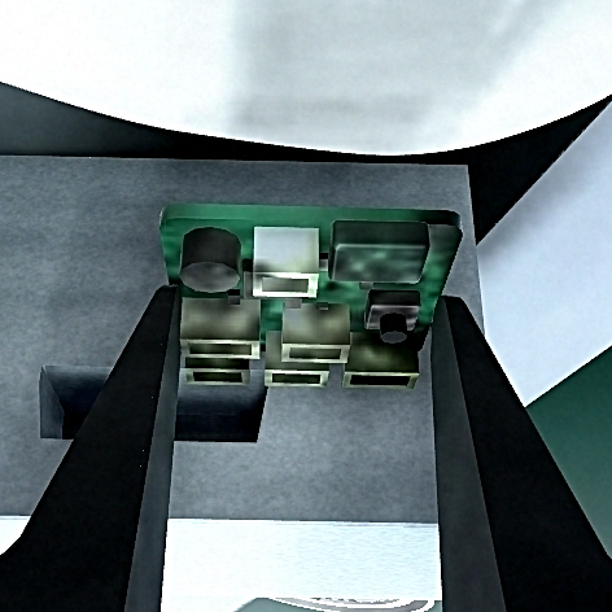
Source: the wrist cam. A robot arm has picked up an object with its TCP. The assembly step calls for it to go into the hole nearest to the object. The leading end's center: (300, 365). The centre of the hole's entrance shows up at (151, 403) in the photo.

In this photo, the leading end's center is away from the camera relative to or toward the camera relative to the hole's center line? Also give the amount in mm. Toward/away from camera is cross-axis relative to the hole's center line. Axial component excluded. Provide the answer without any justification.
8 mm toward
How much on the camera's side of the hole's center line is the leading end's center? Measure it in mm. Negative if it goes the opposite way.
8
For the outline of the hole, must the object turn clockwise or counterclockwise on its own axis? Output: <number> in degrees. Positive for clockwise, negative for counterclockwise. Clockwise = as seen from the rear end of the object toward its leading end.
0
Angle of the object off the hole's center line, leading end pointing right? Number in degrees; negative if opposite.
-1
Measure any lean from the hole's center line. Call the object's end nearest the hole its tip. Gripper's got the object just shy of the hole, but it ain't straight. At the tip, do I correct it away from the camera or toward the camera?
Toward
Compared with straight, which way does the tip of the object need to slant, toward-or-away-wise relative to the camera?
Toward the camera
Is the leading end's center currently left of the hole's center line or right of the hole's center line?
Right
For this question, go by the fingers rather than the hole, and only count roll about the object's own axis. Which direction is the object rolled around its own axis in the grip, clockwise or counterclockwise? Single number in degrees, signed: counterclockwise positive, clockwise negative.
1
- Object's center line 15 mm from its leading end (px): (308, 289)
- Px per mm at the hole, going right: 8.2
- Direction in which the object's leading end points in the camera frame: [-0.03, 0.44, 0.90]
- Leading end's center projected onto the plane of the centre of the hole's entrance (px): (295, 444)
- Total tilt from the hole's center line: 2 deg
